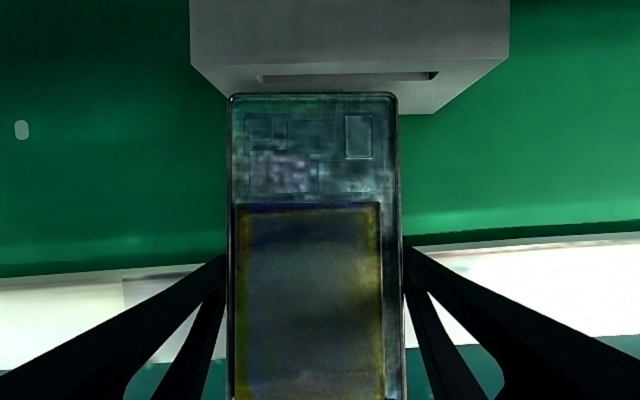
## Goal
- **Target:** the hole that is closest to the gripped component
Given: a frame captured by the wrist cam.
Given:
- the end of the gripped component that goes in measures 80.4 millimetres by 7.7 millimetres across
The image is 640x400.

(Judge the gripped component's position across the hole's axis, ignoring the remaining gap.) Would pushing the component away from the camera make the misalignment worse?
Yes
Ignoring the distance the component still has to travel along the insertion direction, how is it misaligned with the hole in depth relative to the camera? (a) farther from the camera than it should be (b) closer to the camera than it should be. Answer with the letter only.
a
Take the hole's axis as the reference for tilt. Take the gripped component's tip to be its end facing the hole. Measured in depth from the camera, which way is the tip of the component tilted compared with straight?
Away from the camera
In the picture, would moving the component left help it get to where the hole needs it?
No
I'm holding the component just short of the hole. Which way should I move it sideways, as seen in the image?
Right.
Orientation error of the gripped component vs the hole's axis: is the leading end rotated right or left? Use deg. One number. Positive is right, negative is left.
-1
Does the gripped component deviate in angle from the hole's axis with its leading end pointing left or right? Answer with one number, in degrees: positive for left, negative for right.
+1
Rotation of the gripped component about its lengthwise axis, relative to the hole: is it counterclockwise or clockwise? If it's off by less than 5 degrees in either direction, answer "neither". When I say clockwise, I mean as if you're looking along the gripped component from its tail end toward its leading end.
neither
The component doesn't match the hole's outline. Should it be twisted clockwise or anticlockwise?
anticlockwise
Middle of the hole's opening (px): (345, 77)
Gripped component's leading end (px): (313, 94)
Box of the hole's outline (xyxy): [255, 71, 439, 83]
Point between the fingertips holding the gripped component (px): (315, 259)
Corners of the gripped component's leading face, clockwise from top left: (230, 91), (394, 90), (389, 97), (236, 99)
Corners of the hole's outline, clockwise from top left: (255, 75), (439, 71), (431, 80), (260, 83)
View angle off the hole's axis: 65 degrees
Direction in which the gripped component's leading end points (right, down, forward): [-0.01, -1.00, 0.05]
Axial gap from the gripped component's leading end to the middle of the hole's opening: 5.4 mm
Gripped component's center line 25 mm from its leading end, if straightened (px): (313, 147)
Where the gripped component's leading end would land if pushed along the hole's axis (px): (313, 83)
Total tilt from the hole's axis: 5 degrees
